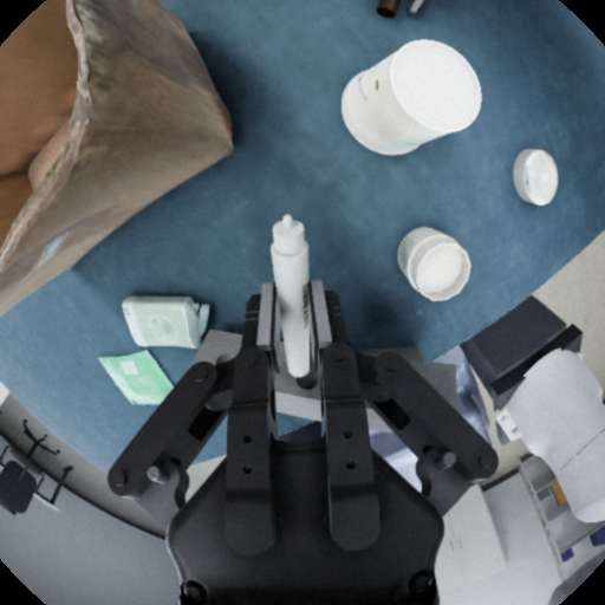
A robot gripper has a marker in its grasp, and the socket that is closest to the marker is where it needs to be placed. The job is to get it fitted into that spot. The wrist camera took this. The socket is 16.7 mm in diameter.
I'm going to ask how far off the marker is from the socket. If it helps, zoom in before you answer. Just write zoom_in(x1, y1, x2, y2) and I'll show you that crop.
zoom_in(230, 310, 350, 430)
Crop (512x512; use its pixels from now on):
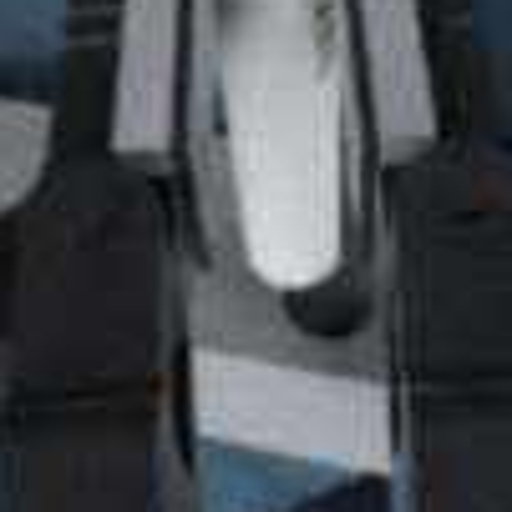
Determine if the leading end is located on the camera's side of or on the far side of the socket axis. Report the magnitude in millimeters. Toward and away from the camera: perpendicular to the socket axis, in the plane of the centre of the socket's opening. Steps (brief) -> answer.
Leading end at (293,248), socket at (331,295)
Gap along the axis ≈ 9.7 mm
Pushed straight in, it lands at (302,275)
Its miss has a component of 27.0 px away from the camera
Scale that way ≈ 5.08 px/mm
Offset = 27.0 / 5.08 = 5.3 mm
Final answer: Far side, 5.3 mm
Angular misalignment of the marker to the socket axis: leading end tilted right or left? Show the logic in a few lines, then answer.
Leading end at (293,248)
50 mm back along its center line: (279,74)
If it were straight, that would be at (237,60)
The difference has a component of 36.7 px right
At about 7.73 px/mm, that's 36.7 / 7.73 = 4.7 mm
Its tail end leans asin(4.7 / 50) = 5° that way, so its leading end points left
Final answer: Left
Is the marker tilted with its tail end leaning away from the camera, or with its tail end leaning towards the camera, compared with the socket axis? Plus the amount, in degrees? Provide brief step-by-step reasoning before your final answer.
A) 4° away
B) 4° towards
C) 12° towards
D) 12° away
Leading end at (293,248)
50 mm back along its center line: (279,74)
If it were straight, that would be at (237,60)
The difference has a component of 22.9 px towards the camera
At about 5.89 px/mm, that's 22.9 / 5.89 = 3.9 mm
Its tail end leans asin(3.9 / 50) = 4° that way, so its leading end points away from the camera
Final answer: B
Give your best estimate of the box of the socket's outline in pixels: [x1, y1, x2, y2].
[282, 252, 381, 339]
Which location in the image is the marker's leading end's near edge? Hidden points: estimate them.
(304,288)
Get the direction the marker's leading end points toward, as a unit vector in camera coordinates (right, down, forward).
[0.03, 0.65, 0.76]
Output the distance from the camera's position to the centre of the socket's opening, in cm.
19.9 cm
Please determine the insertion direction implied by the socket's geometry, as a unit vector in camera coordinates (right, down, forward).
[0.14, 0.68, 0.72]
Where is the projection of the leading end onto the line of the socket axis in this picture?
(324,268)
